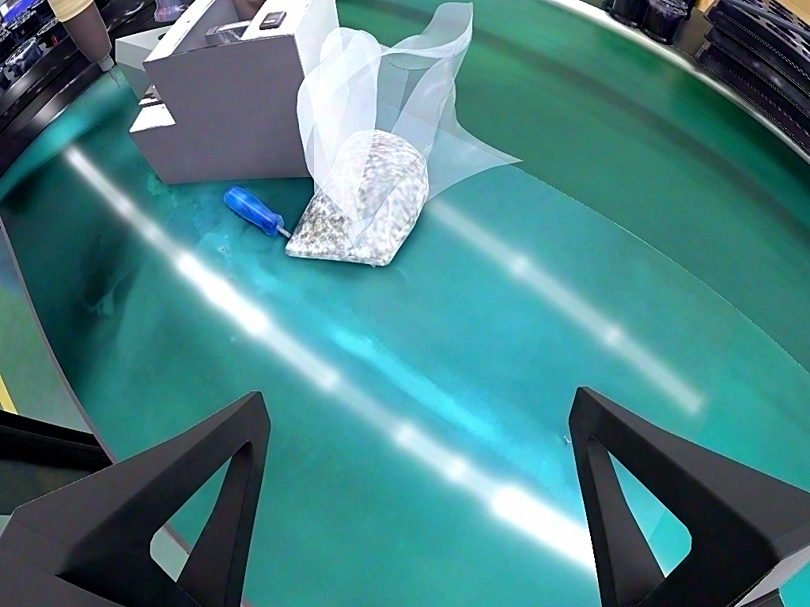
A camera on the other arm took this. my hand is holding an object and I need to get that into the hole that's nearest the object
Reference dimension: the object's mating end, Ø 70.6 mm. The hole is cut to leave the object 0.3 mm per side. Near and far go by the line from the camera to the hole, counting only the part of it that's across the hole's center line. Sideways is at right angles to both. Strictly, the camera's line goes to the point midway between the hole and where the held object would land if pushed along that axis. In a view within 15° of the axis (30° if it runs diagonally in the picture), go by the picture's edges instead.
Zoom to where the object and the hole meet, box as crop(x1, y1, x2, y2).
crop(120, 0, 220, 100)
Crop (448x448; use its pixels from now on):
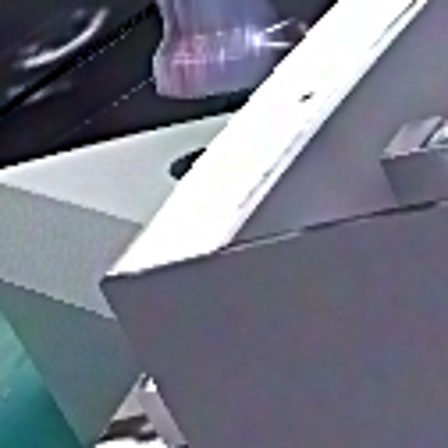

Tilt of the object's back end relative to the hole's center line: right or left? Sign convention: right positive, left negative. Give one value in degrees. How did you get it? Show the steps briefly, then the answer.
Leading end at [274, 68]
20 mm back along its center line: [269, 6]
If it were straight, that would be at [280, 5]
The difference has a component of 11.1 px left
At about 3.38 px/mm, that's 11.1 / 3.38 = 3.3 mm
Its back end leans asin(3.3 / 20) = 9° that way, so its leading end points right
So: -9
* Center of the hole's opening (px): [282, 162]
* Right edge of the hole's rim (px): [396, 158]
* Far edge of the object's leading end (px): [277, 52]
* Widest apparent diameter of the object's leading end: 239 px
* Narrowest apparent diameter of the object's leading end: 31 px
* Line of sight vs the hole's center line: 76°
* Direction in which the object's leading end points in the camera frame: [-0.12, 0.64, 0.76]
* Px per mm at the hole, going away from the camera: 0.8
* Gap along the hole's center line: 33.0 mm
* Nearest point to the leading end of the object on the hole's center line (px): [291, 61]
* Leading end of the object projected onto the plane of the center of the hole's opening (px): [266, 171]
